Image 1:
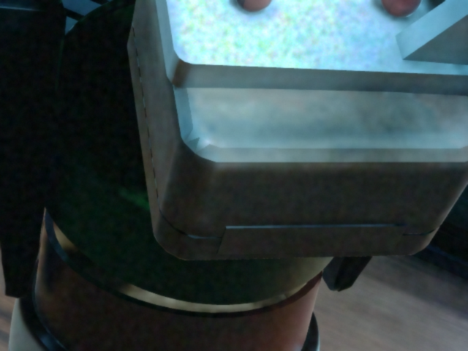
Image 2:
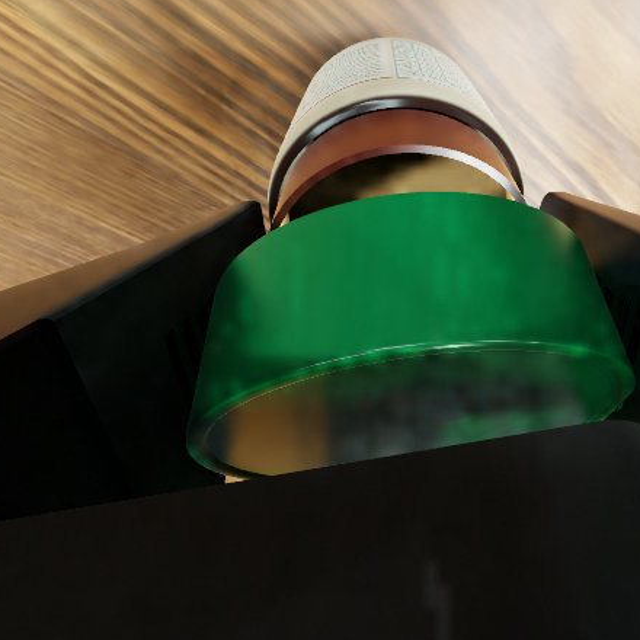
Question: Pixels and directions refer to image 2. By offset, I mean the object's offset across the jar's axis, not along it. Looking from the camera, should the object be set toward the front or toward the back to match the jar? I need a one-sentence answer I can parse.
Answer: It should be set toward the back.
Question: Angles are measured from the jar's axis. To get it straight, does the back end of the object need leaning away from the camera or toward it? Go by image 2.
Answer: Toward the camera
